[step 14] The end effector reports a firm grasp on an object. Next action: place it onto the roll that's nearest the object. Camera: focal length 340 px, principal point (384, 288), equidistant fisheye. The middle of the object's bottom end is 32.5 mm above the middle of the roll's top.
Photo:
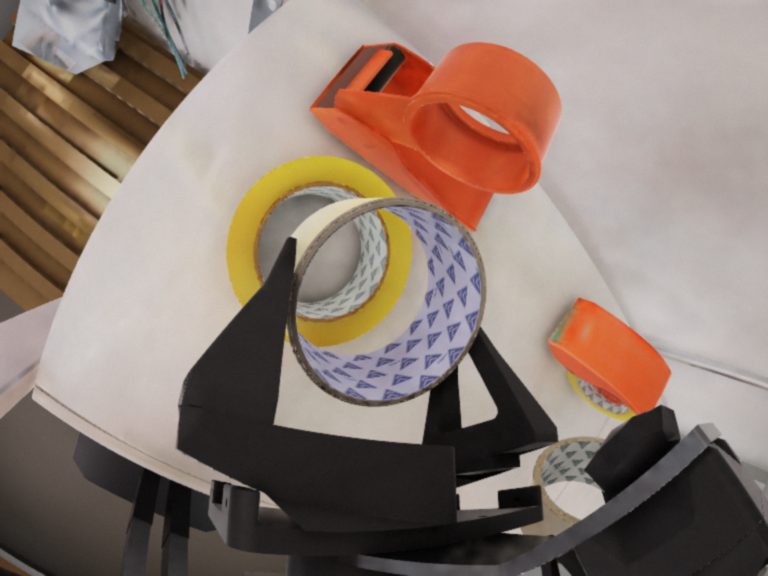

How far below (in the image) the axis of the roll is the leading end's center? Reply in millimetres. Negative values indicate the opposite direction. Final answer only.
8.7

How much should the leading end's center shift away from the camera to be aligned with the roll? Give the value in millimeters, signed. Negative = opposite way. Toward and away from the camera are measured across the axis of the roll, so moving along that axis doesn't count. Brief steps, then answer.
Leading end at (360, 283), roll at (325, 253)
Gap along the axis ≈ 32.5 mm
Pushed straight on, it lands at (341, 275)
Its miss has a component of 22.3 px further from the camera
Scale that way ≈ 1.67 px/mm
Offset = 22.3 / 1.67 = 13.4 mm
Answer: -13.4

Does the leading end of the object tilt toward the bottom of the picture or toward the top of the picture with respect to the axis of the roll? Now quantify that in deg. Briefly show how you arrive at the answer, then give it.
Leading end at (360, 283)
30 mm back along its center line: (383, 300)
If it were straight, that would be at (385, 294)
The difference has a component of 5.4 px toward the bottom of the picture
At about 2.45 px/mm, that's 5.4 / 2.45 = 2.2 mm
Its tail end leans asin(2.2 / 30) = 4° that way, so its leading end points toward the top of the picture
Answer: 4° up

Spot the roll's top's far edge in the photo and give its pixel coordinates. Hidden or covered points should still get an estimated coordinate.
(406, 284)

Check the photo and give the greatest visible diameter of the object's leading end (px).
167

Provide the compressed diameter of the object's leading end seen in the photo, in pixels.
153

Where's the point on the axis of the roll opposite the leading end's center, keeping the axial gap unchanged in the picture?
(342, 257)
